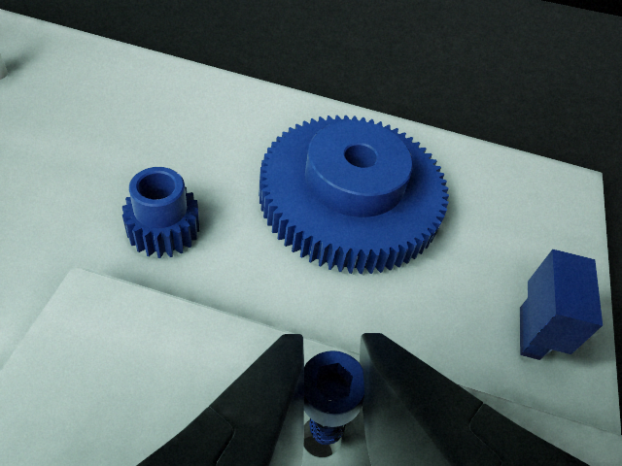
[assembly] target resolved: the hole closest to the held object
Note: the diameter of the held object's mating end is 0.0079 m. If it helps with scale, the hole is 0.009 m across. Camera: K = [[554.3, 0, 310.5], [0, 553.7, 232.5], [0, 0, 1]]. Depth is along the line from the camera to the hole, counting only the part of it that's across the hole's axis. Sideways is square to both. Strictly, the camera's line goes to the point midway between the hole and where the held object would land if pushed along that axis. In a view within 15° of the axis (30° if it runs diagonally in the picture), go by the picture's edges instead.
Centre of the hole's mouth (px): [321, 436]
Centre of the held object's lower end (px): [326, 426]
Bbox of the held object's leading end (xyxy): [309, 409, 344, 444]
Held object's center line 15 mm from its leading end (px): [330, 404]
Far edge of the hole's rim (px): [328, 418]
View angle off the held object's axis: 17 degrees
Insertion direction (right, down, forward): [-0.11, 0.61, 0.78]
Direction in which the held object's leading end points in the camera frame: [-0.02, 0.59, 0.81]

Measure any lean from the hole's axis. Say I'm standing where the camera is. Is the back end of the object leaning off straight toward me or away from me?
Toward

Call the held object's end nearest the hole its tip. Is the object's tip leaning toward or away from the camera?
It's leaning away from the camera.

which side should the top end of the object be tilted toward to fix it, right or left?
right

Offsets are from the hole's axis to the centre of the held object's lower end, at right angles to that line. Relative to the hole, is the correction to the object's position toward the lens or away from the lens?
Toward the lens

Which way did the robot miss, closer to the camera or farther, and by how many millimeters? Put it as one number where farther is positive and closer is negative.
+2 mm
